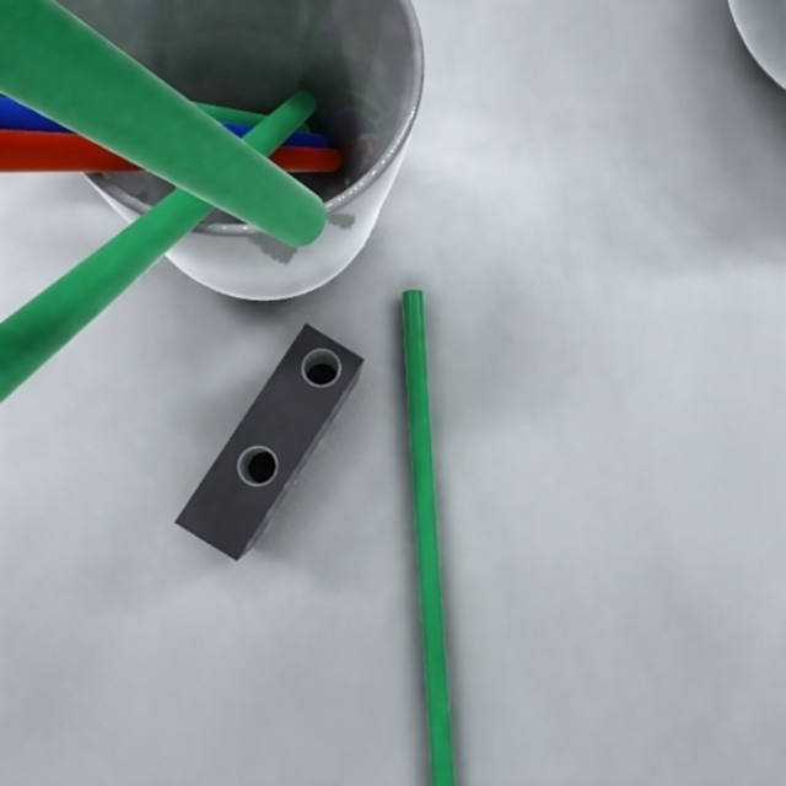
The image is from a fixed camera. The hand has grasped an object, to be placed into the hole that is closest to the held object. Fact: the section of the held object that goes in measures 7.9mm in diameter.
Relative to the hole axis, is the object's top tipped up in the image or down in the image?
Down
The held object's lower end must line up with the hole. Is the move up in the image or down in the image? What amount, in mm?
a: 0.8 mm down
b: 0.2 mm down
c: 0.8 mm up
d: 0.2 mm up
a
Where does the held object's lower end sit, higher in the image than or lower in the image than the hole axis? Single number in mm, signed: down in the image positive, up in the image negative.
-0.8
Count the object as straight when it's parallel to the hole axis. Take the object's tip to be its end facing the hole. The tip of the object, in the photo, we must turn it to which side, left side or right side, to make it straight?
left
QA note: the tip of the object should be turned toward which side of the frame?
Left
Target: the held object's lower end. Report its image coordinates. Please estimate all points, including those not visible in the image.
[301, 219]
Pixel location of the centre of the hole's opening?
[321, 367]
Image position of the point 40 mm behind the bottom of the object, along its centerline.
[82, 81]
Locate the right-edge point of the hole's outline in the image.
[339, 368]
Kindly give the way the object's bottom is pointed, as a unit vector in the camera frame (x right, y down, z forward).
[0.32, 0.04, 0.95]
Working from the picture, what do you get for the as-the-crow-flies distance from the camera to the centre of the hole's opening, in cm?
20.5 cm
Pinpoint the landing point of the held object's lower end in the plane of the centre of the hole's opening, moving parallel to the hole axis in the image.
[314, 365]
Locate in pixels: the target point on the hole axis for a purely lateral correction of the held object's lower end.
[315, 225]
